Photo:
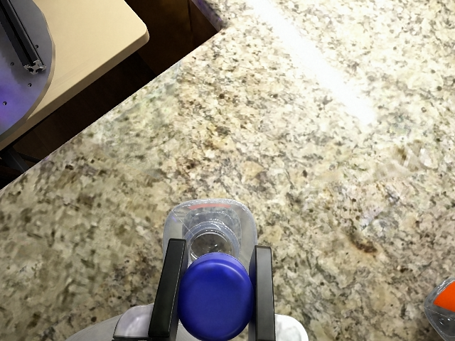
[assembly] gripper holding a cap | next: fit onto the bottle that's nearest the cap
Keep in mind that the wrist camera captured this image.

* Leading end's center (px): (216, 287)
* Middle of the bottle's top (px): (209, 256)
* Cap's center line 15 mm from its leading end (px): (215, 297)
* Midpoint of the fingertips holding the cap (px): (219, 251)
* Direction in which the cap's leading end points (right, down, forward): [-0.02, 0.17, 0.99]
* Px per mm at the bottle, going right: 2.1
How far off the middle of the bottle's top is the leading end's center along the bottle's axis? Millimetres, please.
Unclear from nearly end-on: roughly 0 to 15 mm. A side view would settle it.
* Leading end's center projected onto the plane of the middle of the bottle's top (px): (216, 284)
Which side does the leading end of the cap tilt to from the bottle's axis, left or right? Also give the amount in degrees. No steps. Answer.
2 deg right
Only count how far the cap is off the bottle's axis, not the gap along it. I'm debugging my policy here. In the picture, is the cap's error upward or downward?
Downward
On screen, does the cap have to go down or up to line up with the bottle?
Up
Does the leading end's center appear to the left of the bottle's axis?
No
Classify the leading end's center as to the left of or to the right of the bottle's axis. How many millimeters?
3.2 mm right
